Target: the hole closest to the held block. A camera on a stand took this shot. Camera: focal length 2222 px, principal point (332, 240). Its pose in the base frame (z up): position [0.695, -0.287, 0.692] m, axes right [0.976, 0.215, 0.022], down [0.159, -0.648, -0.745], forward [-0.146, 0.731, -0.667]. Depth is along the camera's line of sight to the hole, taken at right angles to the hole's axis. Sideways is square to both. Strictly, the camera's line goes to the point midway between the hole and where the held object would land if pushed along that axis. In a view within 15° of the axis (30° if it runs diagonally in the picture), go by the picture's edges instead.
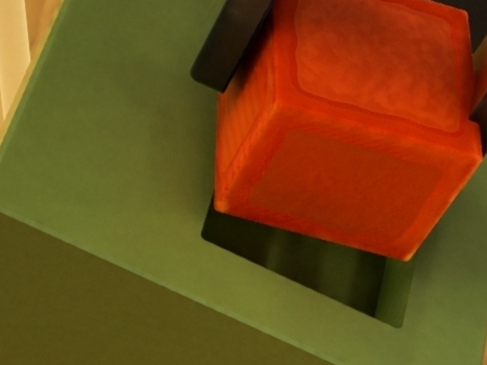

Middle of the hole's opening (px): (320, 208)
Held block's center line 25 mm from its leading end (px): (368, 66)
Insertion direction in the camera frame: [-0.42, 0.62, 0.67]
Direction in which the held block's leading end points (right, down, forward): [-0.39, 0.59, 0.71]
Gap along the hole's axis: 5 mm
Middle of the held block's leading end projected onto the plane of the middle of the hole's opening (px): (299, 176)

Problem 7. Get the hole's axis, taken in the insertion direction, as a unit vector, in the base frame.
[-0.41, 0.00, -0.91]

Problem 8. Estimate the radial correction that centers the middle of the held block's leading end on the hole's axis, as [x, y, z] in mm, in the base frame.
[5.1, -5.2, -2.3]

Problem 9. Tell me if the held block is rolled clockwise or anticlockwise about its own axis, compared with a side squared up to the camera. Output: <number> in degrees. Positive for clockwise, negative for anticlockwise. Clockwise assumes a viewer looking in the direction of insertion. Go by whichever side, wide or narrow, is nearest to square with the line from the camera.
-23

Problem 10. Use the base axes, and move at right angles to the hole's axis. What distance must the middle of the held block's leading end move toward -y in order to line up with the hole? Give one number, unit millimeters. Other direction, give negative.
5

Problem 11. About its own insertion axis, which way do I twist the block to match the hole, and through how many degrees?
Clockwise, through 12 degrees.

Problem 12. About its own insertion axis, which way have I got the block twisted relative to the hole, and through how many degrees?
Counterclockwise, through 12 degrees.

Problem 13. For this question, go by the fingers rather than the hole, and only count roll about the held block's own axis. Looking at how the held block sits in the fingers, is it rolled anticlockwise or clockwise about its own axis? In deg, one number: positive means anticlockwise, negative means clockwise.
12

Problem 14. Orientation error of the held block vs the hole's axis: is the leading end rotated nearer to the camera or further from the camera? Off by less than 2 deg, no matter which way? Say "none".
Further

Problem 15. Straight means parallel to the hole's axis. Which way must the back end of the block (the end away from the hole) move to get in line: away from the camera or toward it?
Away from the camera

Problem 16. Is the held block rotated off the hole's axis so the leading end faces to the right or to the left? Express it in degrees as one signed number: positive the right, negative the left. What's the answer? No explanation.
0

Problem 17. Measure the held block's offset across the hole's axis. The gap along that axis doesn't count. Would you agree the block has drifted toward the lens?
No

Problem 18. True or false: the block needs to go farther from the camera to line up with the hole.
False
